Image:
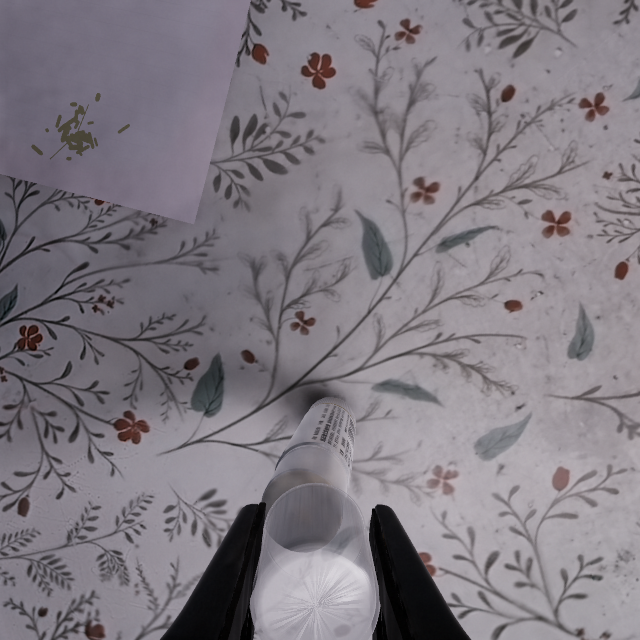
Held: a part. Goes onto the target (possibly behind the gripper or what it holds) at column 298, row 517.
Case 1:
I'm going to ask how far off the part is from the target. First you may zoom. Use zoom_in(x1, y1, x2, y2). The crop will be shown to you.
zoom_in(210, 410, 440, 640)
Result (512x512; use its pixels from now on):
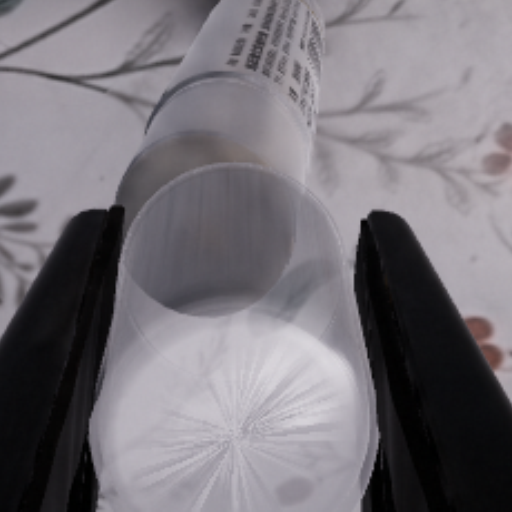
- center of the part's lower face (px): x=233, y=274
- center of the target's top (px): x=197, y=238
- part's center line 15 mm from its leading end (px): x=234, y=360
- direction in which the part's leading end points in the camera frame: [-0.02, -0.03, 1.00]
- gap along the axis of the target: 7 mm
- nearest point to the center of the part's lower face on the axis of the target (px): x=187, y=268
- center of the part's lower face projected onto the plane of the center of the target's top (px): x=241, y=243
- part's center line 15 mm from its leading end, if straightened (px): x=212, y=360
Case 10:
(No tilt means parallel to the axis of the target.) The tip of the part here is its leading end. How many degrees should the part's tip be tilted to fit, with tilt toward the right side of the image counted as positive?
8°
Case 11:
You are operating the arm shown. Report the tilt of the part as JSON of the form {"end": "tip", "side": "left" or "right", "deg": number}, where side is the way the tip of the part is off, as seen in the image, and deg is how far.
{"end": "tip", "side": "left", "deg": 8}
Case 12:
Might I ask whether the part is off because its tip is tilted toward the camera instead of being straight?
No
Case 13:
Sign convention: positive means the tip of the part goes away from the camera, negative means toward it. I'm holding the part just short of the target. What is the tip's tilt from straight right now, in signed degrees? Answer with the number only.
3
